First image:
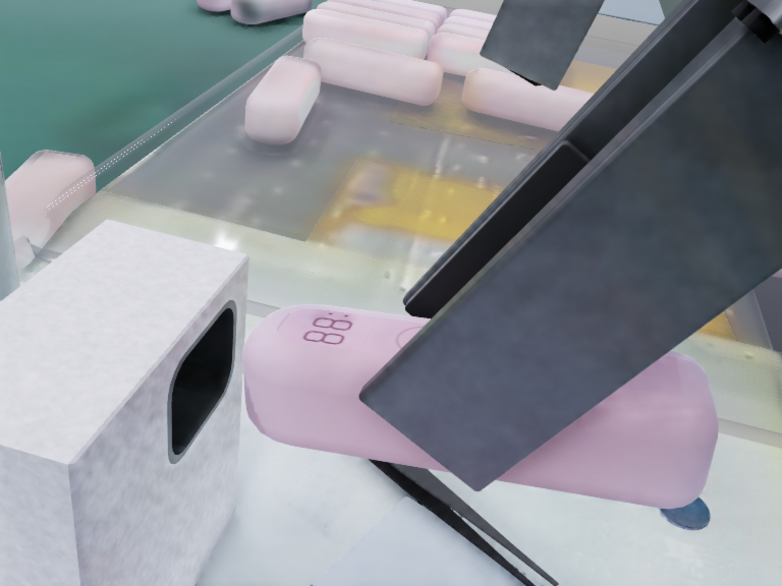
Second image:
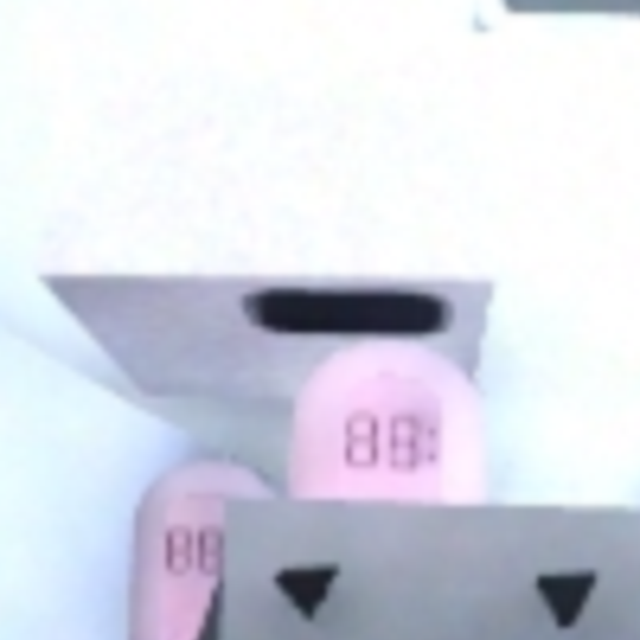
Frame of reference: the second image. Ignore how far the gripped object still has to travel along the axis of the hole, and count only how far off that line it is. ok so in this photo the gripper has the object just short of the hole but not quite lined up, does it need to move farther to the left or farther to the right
farther to the left
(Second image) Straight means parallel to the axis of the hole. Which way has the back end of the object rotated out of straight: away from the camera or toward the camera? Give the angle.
Toward the camera, 8°
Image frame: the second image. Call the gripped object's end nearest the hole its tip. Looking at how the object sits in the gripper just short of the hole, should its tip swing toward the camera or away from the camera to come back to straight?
Its tip should swing 8° toward the camera.
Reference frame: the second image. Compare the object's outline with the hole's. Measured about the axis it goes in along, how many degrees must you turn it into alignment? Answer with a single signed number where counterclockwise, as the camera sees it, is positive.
+5 degrees
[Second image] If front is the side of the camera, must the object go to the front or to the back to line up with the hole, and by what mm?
To the back, 2 mm.
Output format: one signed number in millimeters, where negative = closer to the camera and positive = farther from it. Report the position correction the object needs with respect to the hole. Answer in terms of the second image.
2
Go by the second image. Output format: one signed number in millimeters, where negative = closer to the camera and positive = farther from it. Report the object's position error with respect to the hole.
-2
